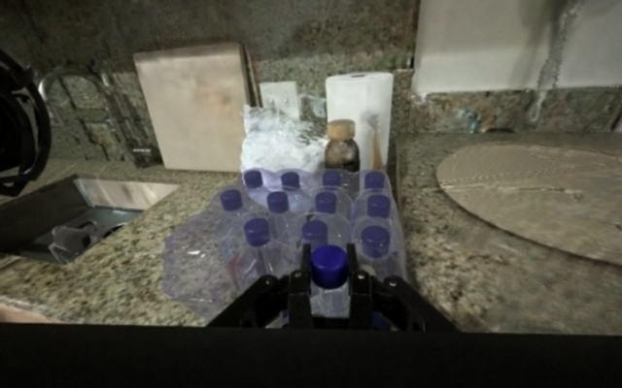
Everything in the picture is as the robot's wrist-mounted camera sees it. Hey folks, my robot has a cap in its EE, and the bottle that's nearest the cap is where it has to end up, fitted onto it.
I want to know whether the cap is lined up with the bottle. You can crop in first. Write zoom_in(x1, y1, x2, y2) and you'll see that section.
zoom_in(270, 210, 370, 310)
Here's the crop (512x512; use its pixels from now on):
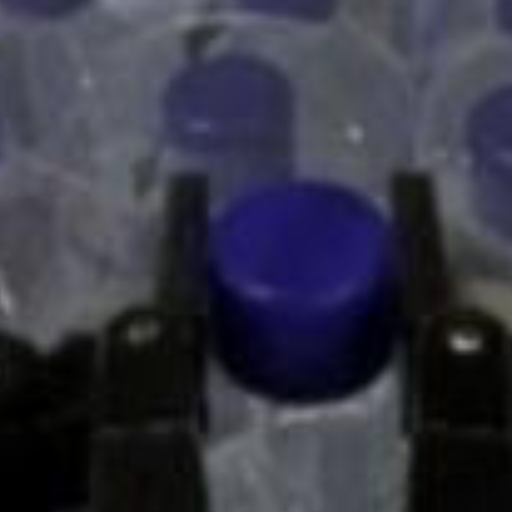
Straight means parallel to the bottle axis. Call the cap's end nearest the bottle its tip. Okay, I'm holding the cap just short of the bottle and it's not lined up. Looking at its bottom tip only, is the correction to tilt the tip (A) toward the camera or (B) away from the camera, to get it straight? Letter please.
B
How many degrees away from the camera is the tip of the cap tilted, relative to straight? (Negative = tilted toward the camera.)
-4°
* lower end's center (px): [304, 333]
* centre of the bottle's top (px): [324, 378]
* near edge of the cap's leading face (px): [307, 407]
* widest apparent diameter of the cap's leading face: 190 px
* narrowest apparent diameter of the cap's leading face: 138 px
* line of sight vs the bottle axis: 40°
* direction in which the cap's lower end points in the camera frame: [0.08, 0.90, 0.44]
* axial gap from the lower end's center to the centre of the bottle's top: 8 mm
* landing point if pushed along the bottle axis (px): [306, 369]
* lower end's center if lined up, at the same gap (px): [322, 342]
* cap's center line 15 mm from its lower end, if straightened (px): [299, 263]
